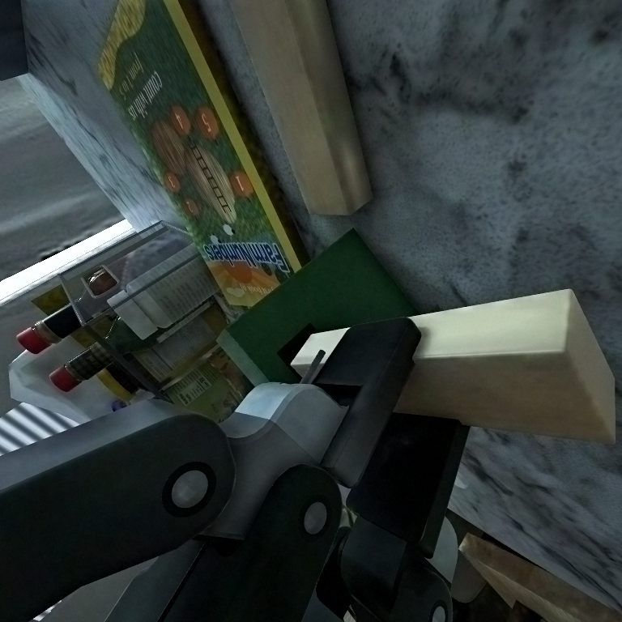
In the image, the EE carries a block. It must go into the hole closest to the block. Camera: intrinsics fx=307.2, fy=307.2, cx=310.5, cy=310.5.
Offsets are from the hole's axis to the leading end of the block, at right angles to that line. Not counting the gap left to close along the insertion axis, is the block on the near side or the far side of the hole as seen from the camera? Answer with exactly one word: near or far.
near

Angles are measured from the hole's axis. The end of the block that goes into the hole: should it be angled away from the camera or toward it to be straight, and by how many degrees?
Away from the camera, 15.4°

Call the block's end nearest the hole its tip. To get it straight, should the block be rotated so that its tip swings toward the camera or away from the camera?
Away from the camera

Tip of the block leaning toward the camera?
Yes

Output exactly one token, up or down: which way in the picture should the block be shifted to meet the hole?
up

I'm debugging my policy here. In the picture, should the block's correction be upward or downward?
Upward

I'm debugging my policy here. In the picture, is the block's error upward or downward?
Downward

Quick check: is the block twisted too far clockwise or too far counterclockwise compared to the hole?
counterclockwise

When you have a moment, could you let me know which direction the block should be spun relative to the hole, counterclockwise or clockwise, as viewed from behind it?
Clockwise

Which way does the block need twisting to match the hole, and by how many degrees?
Clockwise, 8.3°
